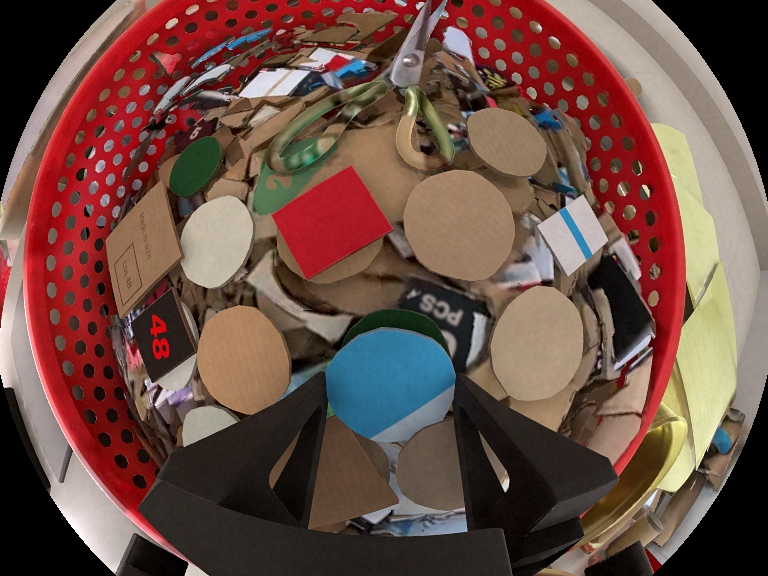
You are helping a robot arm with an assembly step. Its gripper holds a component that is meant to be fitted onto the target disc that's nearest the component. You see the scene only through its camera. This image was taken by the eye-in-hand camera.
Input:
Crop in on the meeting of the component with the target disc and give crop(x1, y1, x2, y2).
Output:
crop(270, 210, 540, 480)
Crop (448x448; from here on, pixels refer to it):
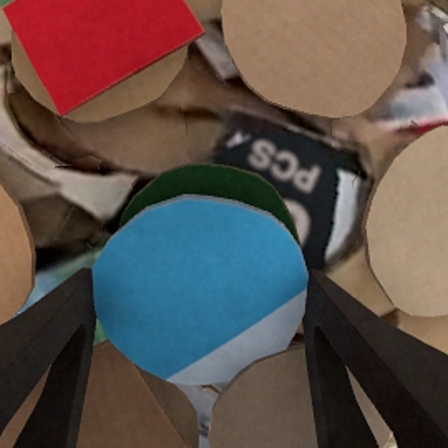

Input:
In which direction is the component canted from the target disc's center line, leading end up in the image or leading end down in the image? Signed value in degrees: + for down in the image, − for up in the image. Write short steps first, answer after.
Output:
Leading end at (200, 294)
10 mm back along its center line: (200, 312)
If it were straight, that would be at (200, 305)
The difference has a component of 7.5 px down in the image
At about 3.86 px/mm, that's 7.5 / 3.86 = 1.9 mm
Its rear end leans asin(1.9 / 10) = 11° that way, so its leading end points up in the image
So: -11

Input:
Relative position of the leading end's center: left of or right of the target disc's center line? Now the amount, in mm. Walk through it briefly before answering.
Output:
Leading end at (200, 294), target disc at (208, 256)
Gap along the axis ≈ 6.6 mm
Pushed straight on, it lands at (199, 288)
Its miss has a component of 8.7 px left
Scale that way ≈ 3.63 px/mm
Offset = 8.7 / 3.63 = 2.4 mm
So: Left, 2.4 mm

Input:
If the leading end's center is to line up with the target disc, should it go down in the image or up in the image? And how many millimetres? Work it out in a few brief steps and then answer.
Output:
Leading end at (200, 294), target disc at (208, 256)
Gap along the axis ≈ 6.6 mm
Pushed straight on, it lands at (199, 288)
Its miss has a component of 32.0 px down in the image
Scale that way ≈ 3.49 px/mm
Offset = 32.0 / 3.49 = 9.2 mm
So: Up, 9.2 mm
